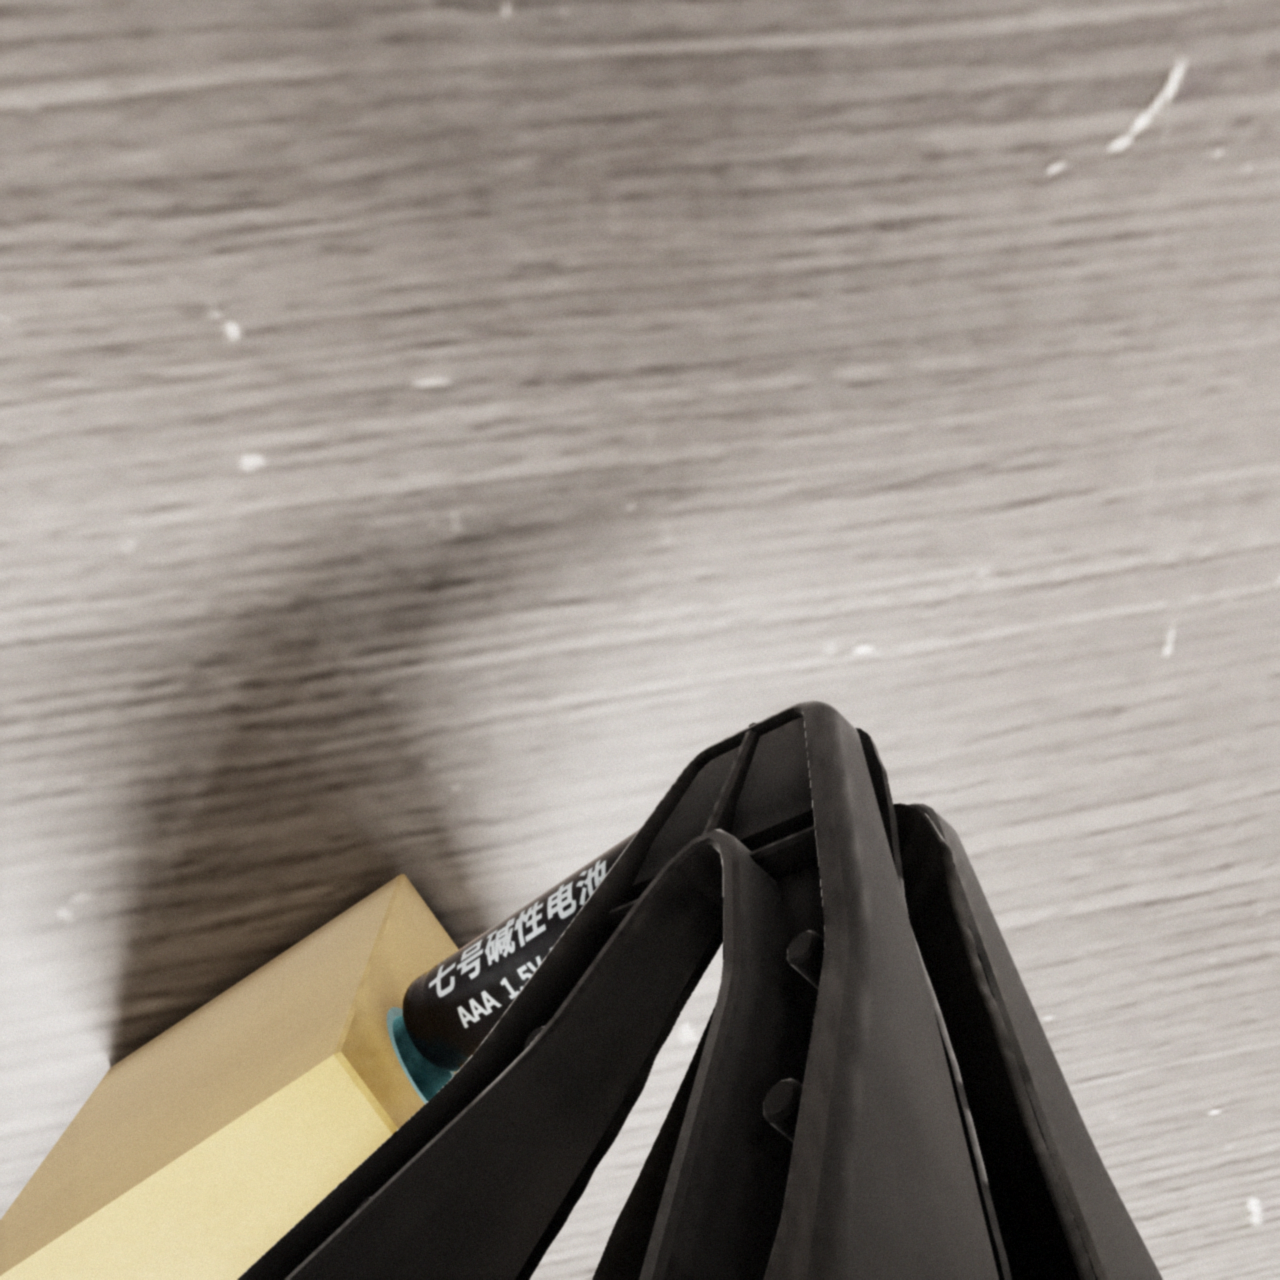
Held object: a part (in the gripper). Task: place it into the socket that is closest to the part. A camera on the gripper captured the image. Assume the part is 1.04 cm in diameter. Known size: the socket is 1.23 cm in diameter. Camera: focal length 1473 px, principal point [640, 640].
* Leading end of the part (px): [438, 1025]
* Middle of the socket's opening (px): [428, 1069]
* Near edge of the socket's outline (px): [412, 1080]
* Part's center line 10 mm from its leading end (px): [504, 983]
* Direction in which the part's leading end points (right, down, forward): [-0.71, 0.53, 0.46]
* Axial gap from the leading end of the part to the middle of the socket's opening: 3 mm
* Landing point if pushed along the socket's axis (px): [413, 1042]
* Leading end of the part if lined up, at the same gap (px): [453, 1052]
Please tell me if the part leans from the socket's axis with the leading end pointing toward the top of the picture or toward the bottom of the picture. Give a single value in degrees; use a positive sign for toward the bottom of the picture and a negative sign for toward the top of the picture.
-1
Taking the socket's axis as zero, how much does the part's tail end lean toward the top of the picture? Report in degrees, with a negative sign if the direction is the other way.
-1
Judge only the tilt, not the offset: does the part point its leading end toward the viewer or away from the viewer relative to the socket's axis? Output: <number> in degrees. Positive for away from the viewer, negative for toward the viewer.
+26
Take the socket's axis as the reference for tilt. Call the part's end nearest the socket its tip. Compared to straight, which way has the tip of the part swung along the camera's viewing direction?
Away from the camera
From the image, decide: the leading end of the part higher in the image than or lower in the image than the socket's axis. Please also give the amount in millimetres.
Higher, 3 mm
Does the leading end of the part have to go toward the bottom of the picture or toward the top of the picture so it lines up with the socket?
Down
